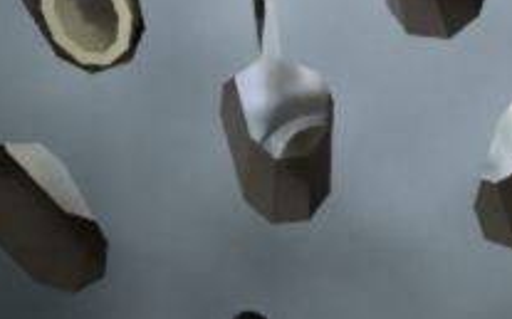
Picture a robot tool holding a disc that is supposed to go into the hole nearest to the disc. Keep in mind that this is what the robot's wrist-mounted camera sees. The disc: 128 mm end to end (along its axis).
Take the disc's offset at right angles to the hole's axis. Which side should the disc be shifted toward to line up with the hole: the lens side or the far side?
the far side
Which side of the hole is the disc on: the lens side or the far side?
the lens side
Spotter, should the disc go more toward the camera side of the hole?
No
